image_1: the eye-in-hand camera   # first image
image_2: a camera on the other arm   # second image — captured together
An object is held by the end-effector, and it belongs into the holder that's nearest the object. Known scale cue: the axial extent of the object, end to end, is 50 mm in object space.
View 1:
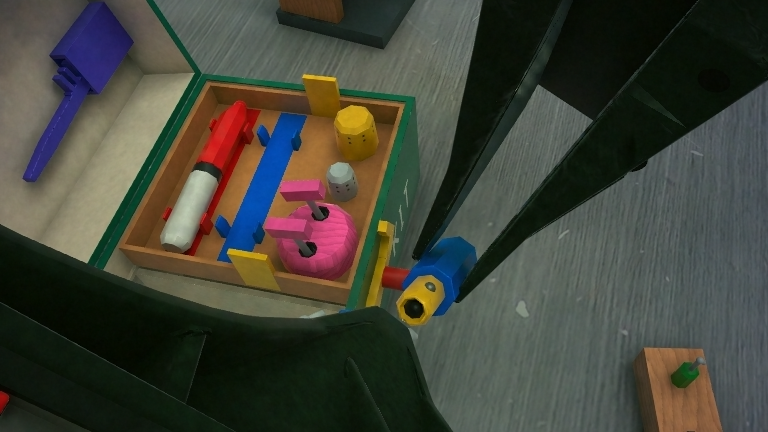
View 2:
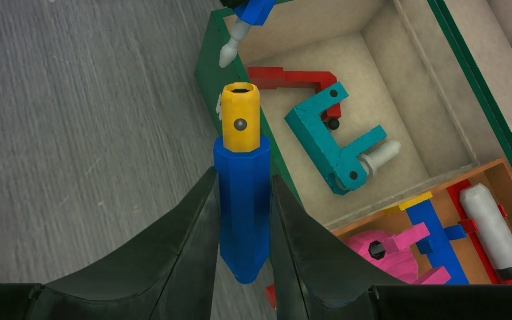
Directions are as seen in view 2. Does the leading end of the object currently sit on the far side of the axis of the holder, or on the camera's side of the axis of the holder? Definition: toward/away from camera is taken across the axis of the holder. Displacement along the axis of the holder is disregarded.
far side
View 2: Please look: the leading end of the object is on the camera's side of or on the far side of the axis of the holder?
far side
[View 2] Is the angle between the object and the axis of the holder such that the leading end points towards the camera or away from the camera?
away
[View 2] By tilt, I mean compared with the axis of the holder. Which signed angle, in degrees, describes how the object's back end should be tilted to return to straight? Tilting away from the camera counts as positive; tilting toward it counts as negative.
+14°
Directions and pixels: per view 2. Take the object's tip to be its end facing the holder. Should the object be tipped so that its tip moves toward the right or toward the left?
Its tip should move toward the right.
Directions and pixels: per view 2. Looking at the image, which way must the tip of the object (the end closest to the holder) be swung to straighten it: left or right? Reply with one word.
right
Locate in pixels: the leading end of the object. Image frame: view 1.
(415, 336)
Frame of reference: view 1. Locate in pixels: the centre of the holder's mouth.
(412, 310)
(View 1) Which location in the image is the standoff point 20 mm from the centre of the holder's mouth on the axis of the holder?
(391, 338)
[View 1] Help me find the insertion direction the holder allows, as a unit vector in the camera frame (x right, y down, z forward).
[0.32, -0.23, 0.92]
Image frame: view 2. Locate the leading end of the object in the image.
(221, 66)
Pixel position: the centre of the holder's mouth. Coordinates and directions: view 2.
(240, 88)
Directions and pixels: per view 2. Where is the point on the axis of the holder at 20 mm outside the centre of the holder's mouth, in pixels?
(236, 16)
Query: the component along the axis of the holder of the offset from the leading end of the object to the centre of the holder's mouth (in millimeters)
5
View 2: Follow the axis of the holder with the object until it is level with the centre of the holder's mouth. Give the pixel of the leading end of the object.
(222, 84)
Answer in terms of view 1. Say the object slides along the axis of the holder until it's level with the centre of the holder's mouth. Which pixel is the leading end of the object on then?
(420, 329)
